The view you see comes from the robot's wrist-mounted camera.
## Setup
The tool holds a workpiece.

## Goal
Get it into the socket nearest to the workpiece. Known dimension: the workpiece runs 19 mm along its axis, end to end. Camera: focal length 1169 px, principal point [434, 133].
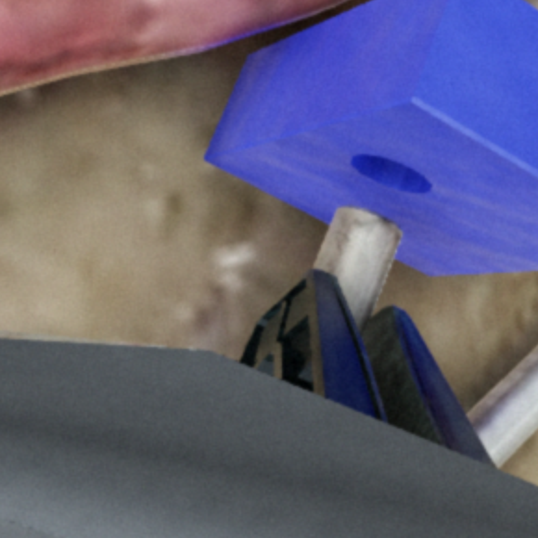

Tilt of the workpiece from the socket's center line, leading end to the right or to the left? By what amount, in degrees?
Right, 1°
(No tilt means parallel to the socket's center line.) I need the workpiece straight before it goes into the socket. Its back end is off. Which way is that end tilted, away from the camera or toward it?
Away from the camera.
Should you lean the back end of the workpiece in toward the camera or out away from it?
toward
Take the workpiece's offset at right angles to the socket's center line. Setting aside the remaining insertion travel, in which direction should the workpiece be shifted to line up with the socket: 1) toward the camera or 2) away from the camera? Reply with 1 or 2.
1
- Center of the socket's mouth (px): [390, 174]
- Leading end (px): [371, 217]
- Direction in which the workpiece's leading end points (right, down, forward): [0.34, -0.89, 0.29]
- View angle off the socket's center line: 72°
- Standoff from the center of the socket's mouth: 0.005 m
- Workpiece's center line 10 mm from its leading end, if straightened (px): [346, 284]
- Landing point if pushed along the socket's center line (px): [384, 183]
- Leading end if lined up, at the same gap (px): [377, 209]
